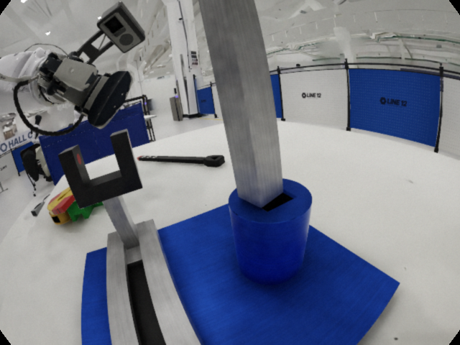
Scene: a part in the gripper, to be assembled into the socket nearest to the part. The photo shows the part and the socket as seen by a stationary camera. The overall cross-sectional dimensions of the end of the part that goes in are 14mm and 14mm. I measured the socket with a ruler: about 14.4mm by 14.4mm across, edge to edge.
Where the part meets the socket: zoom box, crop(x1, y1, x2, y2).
crop(180, 100, 340, 260)
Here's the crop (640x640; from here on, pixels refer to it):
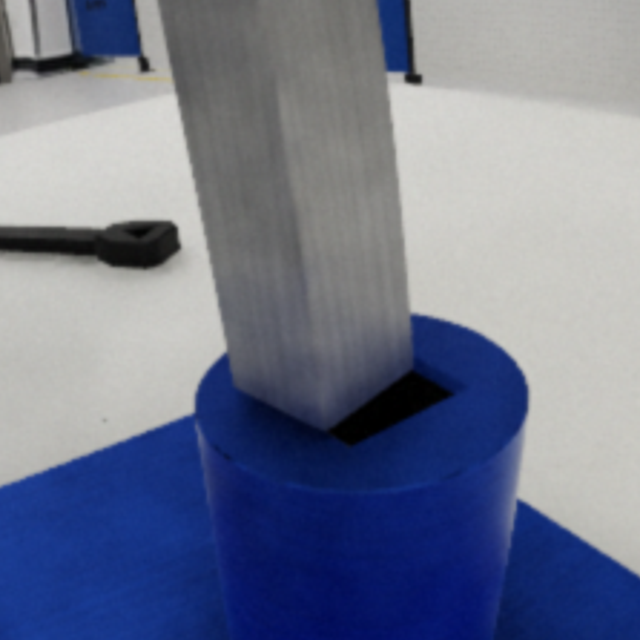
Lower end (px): (324, 380)
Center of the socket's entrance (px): (361, 384)
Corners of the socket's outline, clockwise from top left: (263, 381), (370, 336), (461, 386), (349, 443)
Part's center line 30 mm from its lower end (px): (283, 97)
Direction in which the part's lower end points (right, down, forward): [0.19, 0.89, 0.41]
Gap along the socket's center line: 1.2 mm
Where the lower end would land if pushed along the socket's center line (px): (324, 390)
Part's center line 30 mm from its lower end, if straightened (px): (304, 94)
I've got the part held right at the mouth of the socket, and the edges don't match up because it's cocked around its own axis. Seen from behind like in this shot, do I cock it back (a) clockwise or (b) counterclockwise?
a
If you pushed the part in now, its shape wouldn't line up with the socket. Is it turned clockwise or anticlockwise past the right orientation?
It's turned anticlockwise past it.
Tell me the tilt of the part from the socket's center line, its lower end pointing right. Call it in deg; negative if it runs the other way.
+3.6
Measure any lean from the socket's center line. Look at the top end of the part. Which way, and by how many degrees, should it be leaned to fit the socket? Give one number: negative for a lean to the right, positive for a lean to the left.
-3.6°
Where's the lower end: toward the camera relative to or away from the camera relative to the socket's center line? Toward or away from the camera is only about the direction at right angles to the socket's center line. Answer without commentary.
Toward
